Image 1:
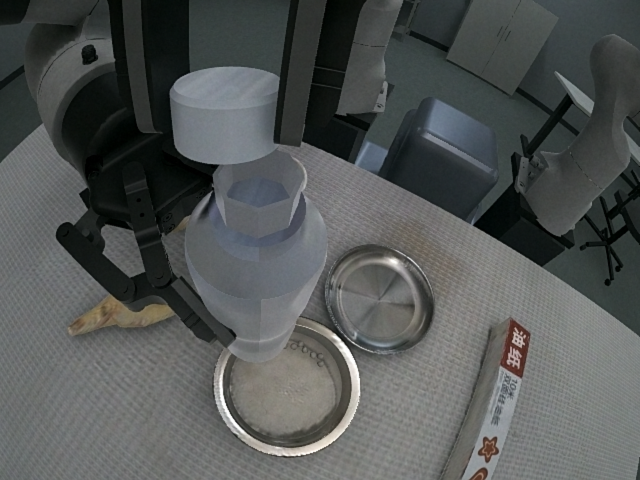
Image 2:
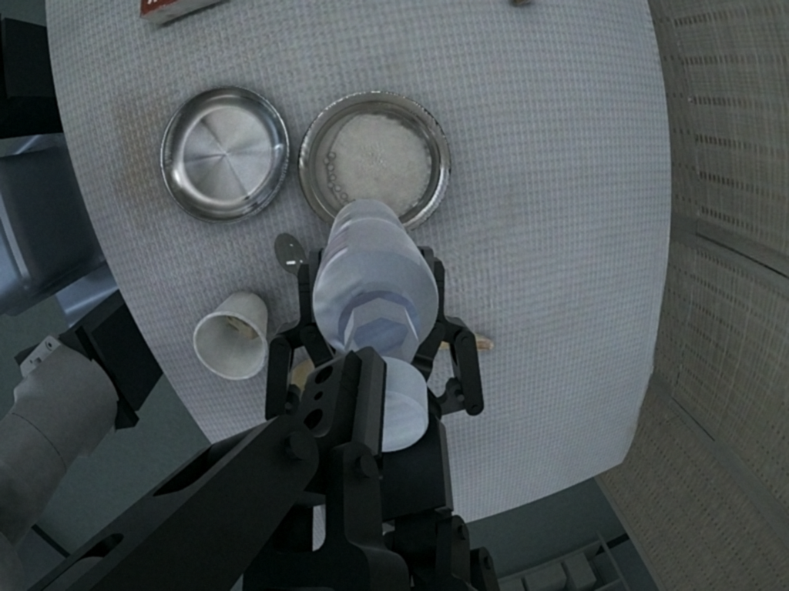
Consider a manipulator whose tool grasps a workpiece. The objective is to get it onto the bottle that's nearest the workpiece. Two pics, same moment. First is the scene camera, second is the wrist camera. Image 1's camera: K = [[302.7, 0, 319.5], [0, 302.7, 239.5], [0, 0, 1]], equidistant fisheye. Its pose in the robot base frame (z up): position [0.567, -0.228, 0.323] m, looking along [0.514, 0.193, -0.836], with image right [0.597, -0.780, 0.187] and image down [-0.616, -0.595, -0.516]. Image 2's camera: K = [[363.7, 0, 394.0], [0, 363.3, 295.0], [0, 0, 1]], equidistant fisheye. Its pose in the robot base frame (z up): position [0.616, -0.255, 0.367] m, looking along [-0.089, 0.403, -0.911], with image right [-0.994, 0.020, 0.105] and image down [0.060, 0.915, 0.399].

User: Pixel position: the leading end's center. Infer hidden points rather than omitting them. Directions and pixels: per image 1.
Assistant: [227, 134]

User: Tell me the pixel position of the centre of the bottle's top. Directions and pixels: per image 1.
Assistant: [258, 174]

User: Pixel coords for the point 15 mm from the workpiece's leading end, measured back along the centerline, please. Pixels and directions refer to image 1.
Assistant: [228, 86]

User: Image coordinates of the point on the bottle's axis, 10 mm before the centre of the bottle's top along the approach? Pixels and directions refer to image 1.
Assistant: [259, 148]

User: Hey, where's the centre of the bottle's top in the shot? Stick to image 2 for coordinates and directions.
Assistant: [382, 347]

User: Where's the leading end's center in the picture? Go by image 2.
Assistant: [382, 389]

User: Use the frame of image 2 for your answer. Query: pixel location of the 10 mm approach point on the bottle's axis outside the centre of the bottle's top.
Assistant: [384, 363]

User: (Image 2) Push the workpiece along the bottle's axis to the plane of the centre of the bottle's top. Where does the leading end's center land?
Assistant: [380, 380]

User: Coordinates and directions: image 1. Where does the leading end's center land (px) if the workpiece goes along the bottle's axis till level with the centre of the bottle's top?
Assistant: [228, 149]

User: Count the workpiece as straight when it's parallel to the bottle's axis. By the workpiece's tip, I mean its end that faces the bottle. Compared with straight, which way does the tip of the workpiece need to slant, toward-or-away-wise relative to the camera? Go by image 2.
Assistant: Away from the camera

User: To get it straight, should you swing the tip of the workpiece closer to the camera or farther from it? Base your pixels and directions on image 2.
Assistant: farther

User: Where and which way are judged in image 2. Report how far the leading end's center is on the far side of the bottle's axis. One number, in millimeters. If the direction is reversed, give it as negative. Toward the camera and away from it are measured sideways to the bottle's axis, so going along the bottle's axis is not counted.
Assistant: 14

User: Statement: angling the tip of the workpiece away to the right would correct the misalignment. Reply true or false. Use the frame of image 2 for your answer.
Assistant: false
